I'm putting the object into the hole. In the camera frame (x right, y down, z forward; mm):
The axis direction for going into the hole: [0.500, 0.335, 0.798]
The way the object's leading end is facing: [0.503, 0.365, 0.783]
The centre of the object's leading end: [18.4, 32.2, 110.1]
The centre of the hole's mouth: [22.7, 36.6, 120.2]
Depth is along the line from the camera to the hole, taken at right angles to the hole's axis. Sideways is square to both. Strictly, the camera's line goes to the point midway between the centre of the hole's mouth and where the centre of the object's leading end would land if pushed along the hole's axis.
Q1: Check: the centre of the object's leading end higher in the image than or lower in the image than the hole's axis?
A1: Higher

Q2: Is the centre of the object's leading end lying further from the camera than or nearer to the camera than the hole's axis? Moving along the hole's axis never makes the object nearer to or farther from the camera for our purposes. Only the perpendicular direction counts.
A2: Nearer

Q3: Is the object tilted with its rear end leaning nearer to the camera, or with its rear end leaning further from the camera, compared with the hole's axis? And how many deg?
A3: 1 deg further

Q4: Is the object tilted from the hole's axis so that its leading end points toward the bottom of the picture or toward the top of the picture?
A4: Down
